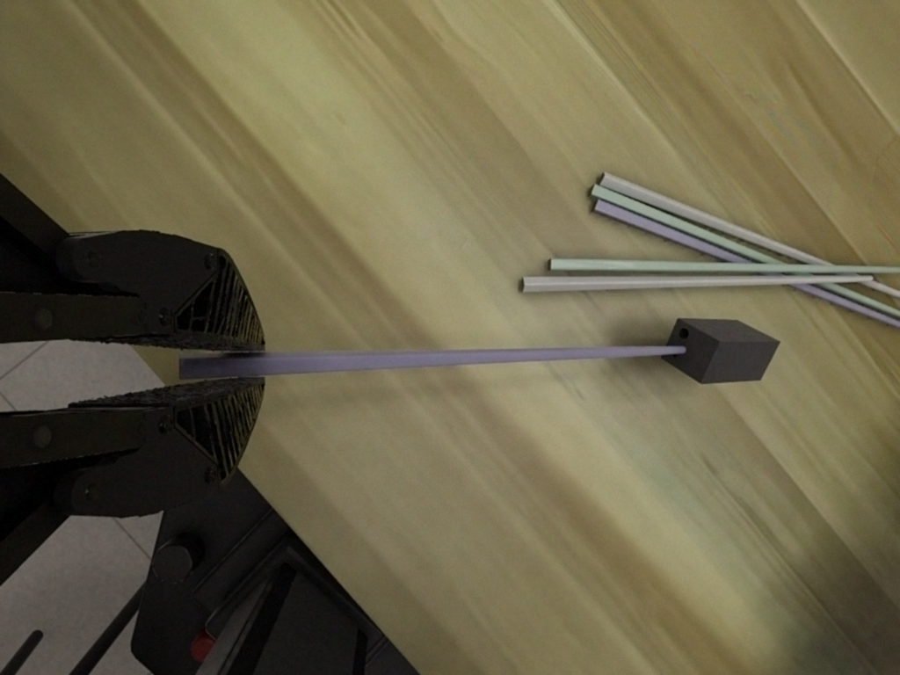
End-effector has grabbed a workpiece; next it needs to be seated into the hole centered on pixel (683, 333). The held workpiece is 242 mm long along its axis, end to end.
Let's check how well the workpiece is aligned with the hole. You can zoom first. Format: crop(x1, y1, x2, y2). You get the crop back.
crop(630, 320, 730, 420)
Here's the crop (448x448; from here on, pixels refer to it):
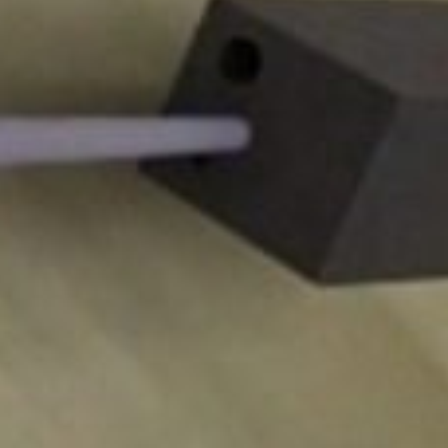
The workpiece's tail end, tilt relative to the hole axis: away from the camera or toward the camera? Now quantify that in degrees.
4 deg away
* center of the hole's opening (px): [239, 61]
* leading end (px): [239, 133]
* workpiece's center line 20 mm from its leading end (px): [118, 137]
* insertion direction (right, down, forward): [0.87, 0.00, 0.49]
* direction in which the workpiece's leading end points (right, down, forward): [0.90, -0.01, 0.44]
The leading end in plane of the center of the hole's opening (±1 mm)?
yes
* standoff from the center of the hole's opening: 0.2 mm
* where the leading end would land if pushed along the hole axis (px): [240, 133]
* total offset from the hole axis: 8.7 mm
